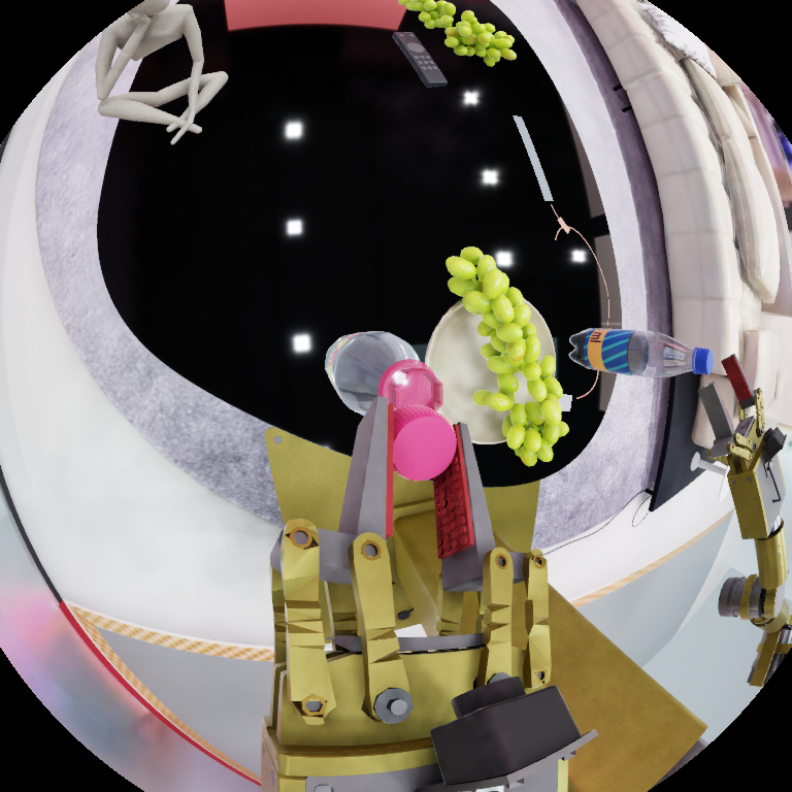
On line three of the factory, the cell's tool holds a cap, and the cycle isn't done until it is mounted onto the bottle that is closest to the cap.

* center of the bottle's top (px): (420, 396)
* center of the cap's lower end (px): (412, 437)
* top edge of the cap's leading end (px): (413, 403)
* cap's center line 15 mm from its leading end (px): (424, 448)
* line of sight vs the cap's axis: 26°
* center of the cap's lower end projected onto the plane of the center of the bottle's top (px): (406, 432)
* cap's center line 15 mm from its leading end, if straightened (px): (424, 448)
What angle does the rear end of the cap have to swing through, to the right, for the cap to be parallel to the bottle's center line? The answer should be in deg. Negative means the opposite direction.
0
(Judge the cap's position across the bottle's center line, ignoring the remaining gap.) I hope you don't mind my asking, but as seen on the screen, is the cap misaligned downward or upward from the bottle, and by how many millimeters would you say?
Downward, 17 mm
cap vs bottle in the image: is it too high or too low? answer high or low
low
